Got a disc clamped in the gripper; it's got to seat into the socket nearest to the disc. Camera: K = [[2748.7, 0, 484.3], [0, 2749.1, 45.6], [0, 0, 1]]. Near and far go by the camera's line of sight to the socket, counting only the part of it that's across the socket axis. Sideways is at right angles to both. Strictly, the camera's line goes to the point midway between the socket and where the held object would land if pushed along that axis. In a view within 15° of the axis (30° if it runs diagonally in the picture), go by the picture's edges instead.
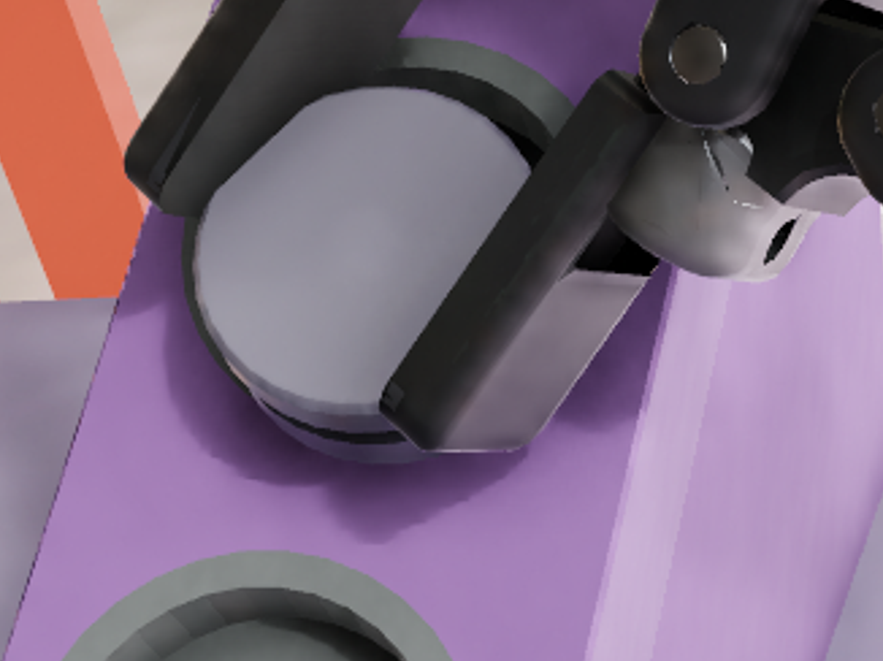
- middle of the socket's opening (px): [395, 229]

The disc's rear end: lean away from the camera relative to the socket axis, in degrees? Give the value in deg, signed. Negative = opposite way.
-1

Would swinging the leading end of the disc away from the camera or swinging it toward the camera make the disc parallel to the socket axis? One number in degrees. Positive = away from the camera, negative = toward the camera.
-1

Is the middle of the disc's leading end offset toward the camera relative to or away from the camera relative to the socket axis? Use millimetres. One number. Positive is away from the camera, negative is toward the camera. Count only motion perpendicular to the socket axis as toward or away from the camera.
-9

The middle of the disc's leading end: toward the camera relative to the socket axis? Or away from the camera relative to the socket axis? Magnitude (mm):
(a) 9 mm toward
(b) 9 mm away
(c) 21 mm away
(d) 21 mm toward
a
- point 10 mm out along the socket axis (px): [375, 186]
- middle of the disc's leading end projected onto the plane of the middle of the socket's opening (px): [402, 315]
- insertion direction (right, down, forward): [0.17, 0.48, 0.86]
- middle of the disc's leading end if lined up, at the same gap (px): [391, 221]
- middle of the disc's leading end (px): [398, 307]
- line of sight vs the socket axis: 28°
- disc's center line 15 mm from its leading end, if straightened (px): [367, 244]
